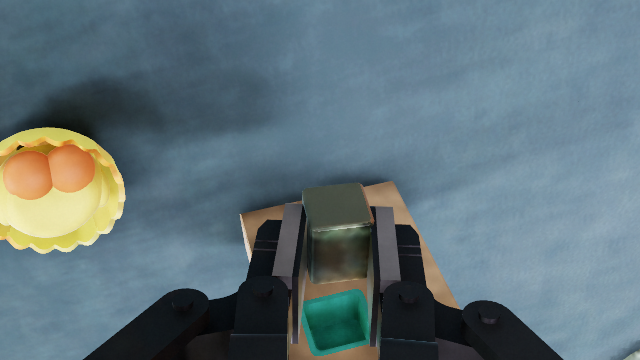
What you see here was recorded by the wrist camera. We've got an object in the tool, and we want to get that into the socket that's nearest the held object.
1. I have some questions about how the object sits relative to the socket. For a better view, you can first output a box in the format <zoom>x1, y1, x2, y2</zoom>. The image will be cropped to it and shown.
<zoom>250, 110, 500, 360</zoom>
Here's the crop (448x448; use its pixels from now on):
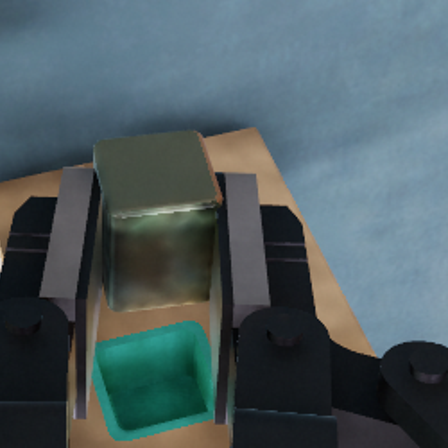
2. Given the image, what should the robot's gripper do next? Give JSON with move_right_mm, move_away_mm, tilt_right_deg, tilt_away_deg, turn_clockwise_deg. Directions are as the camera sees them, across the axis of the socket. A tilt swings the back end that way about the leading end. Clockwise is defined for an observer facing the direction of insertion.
{"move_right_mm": -0.3, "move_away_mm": -0.4, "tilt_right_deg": -3, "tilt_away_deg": -1, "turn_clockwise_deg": -5}
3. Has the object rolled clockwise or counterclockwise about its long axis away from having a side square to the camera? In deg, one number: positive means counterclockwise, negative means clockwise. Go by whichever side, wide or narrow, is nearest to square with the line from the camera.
+12
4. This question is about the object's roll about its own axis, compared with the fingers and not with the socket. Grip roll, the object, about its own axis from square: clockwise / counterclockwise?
Counterclockwise
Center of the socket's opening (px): (157, 378)
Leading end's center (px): (153, 270)
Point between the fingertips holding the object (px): (157, 241)
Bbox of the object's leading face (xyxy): [92, 226, 217, 316]
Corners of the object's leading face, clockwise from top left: (92, 238), (195, 226), (217, 303), (108, 316)
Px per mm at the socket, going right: 5.5
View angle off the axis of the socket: 38 degrees
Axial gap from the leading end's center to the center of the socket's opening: 2.9 cm
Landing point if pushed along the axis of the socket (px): (159, 376)
